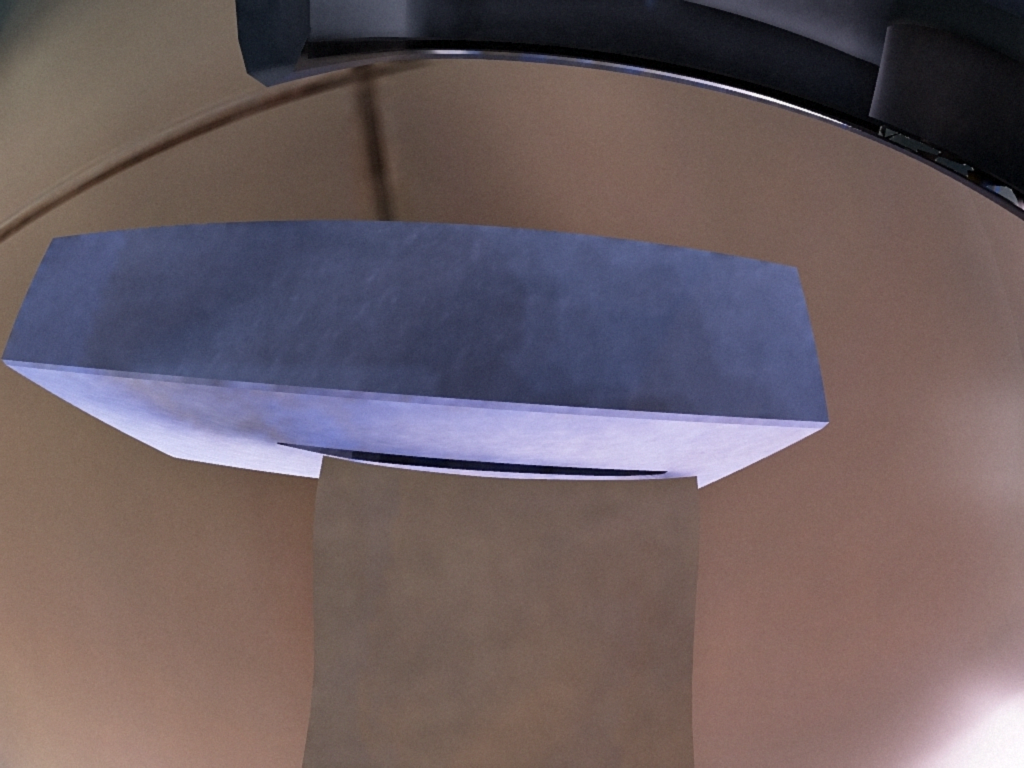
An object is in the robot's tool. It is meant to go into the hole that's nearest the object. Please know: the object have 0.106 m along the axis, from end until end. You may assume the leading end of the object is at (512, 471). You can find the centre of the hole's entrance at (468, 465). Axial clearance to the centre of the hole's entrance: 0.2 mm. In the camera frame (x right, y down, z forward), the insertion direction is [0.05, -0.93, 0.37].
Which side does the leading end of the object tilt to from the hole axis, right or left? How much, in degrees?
1° right
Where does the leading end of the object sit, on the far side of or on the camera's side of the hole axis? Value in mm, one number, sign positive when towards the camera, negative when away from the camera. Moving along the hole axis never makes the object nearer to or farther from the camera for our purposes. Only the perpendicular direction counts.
-0.9
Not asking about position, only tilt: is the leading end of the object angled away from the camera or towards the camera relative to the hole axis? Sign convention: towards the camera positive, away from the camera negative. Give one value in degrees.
-8
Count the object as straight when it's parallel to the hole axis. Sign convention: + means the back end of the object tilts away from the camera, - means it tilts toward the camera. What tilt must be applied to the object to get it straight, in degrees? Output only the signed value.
+8
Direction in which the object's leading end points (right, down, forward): [0.05, -0.86, 0.50]
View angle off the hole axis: 78°
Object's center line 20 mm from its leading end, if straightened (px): (505, 606)
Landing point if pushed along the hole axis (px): (512, 469)
